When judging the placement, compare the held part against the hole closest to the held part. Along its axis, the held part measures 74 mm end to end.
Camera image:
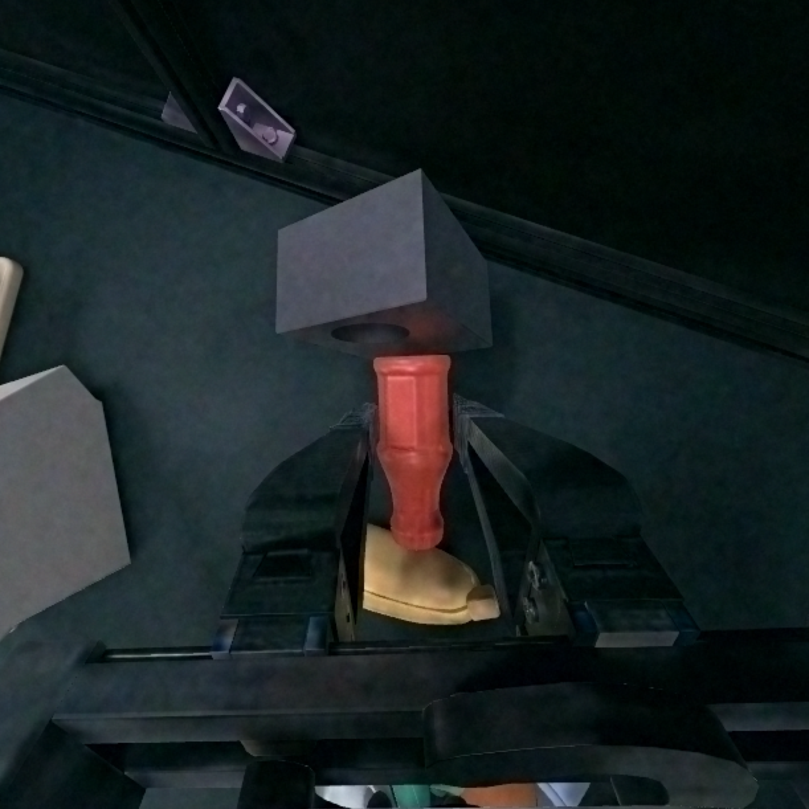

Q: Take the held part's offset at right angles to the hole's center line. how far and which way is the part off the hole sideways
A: 16.1 mm right
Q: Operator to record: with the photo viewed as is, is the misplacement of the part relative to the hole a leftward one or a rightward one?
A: Rightward
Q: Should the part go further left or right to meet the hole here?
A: left
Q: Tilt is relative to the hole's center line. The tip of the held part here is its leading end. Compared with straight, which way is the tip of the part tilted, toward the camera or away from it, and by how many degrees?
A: Toward the camera, 12°
